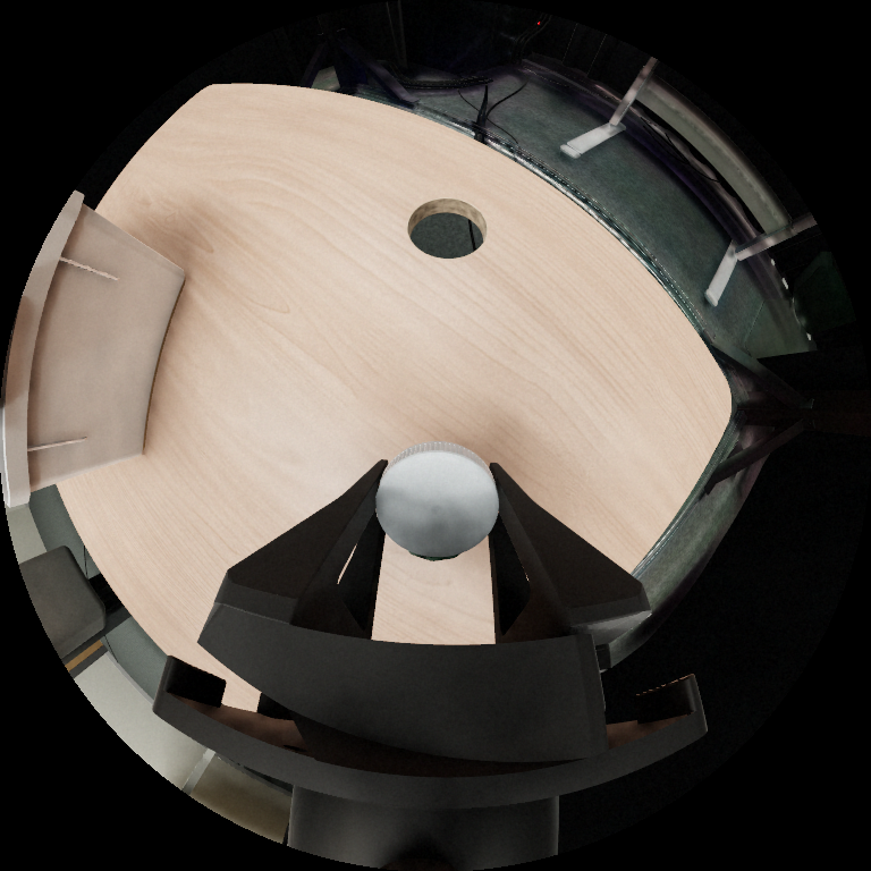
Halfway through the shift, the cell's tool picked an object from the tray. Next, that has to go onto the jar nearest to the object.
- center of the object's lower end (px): [437, 496]
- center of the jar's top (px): [436, 522]
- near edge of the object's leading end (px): [437, 441]
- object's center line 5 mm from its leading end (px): [437, 504]
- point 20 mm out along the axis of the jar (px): [435, 544]
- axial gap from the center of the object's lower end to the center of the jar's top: 9.7 mm
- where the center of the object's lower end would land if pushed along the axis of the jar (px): [437, 489]
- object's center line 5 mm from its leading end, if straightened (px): [437, 501]
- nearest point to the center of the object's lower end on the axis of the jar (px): [436, 532]
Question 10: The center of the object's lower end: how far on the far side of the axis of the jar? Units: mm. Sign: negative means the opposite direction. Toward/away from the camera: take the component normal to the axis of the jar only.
-13.5
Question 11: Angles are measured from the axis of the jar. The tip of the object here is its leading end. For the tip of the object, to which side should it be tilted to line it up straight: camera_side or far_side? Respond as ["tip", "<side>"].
["tip", "far_side"]
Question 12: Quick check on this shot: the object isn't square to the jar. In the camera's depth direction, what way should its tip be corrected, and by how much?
Away from the camera, 12.7°
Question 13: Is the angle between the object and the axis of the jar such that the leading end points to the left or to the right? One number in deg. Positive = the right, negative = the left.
1.0
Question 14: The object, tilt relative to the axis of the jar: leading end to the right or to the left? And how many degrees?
right, 1.0 deg
